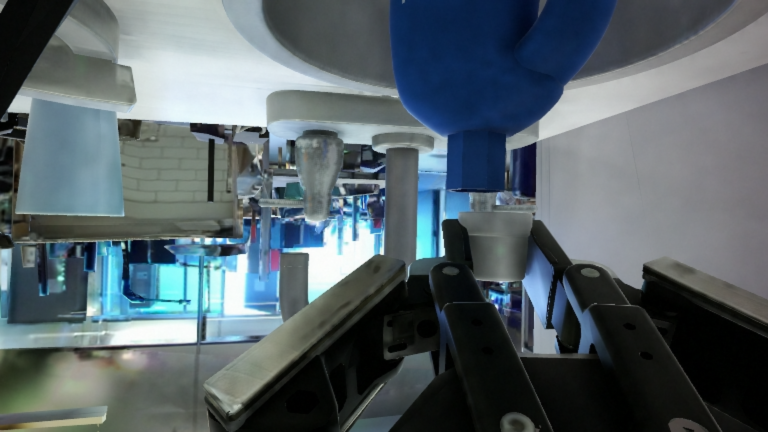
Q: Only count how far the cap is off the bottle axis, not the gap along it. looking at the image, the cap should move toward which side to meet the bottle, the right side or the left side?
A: the left side

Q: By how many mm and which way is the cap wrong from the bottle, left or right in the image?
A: 6.6 mm right
